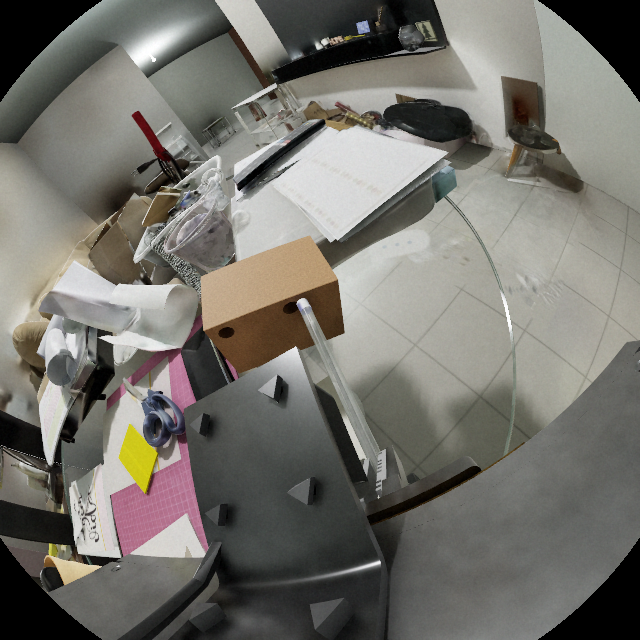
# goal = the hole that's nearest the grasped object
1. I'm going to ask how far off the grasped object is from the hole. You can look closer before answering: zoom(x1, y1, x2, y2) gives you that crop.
zoom(260, 260, 360, 360)
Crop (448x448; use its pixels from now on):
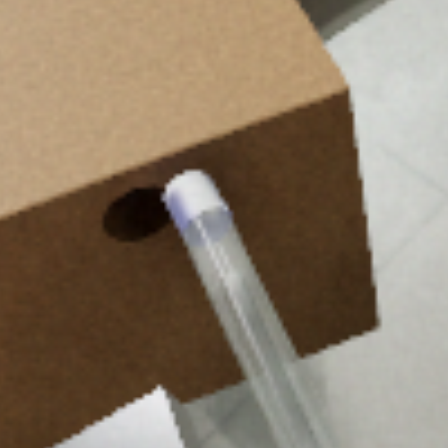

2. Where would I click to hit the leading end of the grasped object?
(186, 189)

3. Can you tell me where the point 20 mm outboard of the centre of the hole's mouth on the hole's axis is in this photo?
(175, 306)

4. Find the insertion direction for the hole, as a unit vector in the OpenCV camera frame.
[-0.34, -0.71, 0.61]

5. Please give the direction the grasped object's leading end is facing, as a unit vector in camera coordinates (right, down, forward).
[-0.35, -0.71, 0.61]

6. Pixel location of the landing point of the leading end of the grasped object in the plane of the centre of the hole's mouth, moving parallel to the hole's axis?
(179, 173)

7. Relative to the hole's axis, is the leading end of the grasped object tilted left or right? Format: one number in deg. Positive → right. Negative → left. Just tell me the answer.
-1

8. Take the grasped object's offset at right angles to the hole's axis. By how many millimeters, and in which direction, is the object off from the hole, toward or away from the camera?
5.0 mm toward the camera
